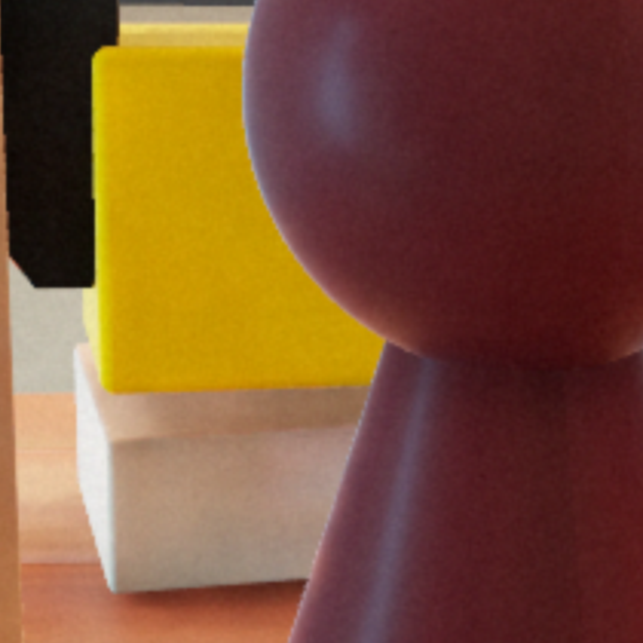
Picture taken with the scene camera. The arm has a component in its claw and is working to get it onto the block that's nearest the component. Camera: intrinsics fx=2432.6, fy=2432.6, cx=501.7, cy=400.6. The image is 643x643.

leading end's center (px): (253, 357)
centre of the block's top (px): (246, 379)
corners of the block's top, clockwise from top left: (71, 342), (368, 327), (436, 420), (103, 440)
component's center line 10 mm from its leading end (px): (252, 245)
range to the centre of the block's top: 22.2 cm
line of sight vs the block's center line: 72°
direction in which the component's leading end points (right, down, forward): [-0.01, 0.98, 0.22]
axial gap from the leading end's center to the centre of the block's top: 3.6 mm
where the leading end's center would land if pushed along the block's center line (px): (254, 396)
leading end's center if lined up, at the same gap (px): (245, 341)
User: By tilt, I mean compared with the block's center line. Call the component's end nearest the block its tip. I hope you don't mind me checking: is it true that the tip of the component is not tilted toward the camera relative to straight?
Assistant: No
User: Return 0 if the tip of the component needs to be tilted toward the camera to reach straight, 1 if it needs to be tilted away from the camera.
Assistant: 1
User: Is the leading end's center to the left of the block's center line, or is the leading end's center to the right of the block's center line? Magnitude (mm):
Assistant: 0.7 mm right
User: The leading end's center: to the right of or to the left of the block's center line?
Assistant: right
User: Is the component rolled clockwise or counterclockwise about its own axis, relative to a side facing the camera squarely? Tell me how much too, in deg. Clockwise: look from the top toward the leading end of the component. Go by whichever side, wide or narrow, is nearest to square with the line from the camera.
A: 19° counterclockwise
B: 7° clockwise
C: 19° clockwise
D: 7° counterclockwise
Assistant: D
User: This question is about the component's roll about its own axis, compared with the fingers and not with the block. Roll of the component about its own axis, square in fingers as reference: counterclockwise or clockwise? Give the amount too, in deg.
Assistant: 2° clockwise
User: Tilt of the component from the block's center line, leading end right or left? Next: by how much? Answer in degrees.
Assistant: 0°
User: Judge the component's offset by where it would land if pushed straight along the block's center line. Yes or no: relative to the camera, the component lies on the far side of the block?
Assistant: No
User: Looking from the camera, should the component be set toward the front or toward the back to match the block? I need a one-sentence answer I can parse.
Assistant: It should be set toward the back.
